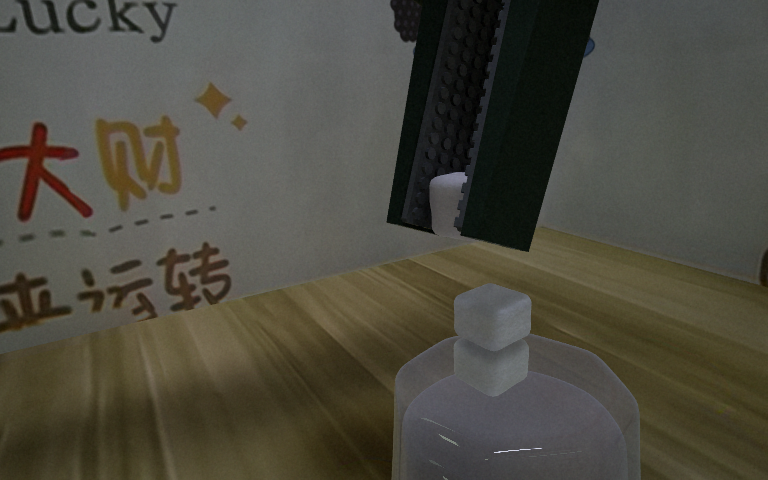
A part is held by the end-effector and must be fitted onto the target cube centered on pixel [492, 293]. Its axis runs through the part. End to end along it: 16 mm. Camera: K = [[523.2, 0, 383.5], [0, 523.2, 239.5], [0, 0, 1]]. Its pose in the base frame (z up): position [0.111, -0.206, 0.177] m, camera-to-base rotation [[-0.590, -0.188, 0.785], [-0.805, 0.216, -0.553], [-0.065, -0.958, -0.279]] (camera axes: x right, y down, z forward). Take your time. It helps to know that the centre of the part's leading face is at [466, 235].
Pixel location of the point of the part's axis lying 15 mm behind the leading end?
[463, 180]
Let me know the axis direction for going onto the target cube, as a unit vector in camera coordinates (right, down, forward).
[0.07, 0.96, 0.28]
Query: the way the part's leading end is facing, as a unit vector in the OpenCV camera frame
[0.09, 0.96, 0.27]
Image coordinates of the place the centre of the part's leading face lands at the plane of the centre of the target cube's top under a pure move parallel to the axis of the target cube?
[467, 290]
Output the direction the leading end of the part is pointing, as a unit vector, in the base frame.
[-0.02, -0.02, -1.00]
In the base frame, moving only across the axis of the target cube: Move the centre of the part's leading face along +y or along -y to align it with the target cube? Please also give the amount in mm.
-y, 2.7 mm
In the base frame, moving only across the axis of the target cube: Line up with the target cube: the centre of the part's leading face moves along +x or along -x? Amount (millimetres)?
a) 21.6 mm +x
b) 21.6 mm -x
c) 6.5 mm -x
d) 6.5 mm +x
c
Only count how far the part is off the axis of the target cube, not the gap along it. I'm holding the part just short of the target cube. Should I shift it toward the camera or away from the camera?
I should shift it toward the camera.
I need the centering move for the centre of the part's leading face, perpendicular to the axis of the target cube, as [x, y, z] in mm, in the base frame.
[-6.5, -2.7, 0.0]
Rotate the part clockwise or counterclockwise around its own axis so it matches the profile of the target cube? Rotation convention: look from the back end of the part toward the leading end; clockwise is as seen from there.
clockwise
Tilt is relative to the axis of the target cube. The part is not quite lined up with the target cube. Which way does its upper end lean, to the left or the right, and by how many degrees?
To the left, 2°
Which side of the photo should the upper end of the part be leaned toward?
The right.
